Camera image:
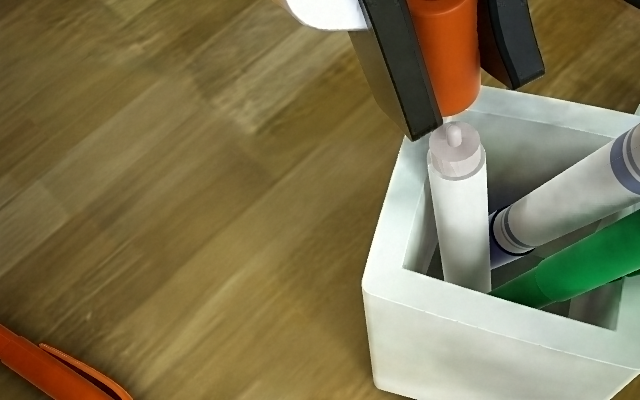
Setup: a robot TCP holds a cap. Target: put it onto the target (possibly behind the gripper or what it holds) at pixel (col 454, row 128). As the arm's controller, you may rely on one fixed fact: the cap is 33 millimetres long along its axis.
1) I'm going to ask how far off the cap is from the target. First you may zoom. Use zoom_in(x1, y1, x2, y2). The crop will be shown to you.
zoom_in(350, 0, 540, 190)
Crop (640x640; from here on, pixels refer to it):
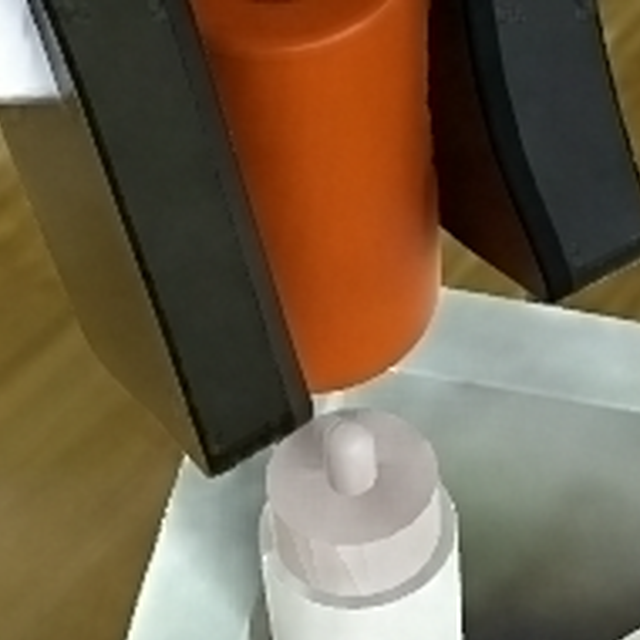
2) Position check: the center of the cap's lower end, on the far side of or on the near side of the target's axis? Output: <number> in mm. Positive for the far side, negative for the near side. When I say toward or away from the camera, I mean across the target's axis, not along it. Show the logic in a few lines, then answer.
Lower end at (312, 288), target at (350, 431)
Gap along the axis ≈ 15.6 mm
Pushed straight on, it lands at (302, 424)
Its miss has a component of 3.7 px to the far side
Scale that way ≈ 12.21 px/mm
Offset = 3.7 / 12.21 = 0.3 mm
Answer: 0.3
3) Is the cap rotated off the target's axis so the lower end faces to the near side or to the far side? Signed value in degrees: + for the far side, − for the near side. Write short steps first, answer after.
If it were straight, the cap would be seen about 36° from end-on
It's seen about 33° from end-on
Its upper end leans 36 - 33 = 3° to the near side, so its lower end points to the far side
Answer: 3
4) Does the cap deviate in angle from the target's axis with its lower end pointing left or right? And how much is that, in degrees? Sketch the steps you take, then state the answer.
Lower end at (312, 288)
20 mm back along its center line: (295, 91)
If it were straight, that would be at (328, 74)
The difference has a component of 30.8 px left
At about 18.04 px/mm, that's 30.8 / 18.04 = 1.7 mm
Its upper end leans asin(1.7 / 20) = 5° that way, so its lower end points right
Answer: Right, 5 degrees
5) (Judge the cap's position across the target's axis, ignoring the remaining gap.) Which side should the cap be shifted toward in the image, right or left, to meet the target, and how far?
Right, 3.3 mm
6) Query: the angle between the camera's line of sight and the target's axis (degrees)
33 degrees
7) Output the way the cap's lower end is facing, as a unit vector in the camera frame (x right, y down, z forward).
[0.20, 0.41, 0.89]
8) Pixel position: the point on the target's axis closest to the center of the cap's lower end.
(365, 296)
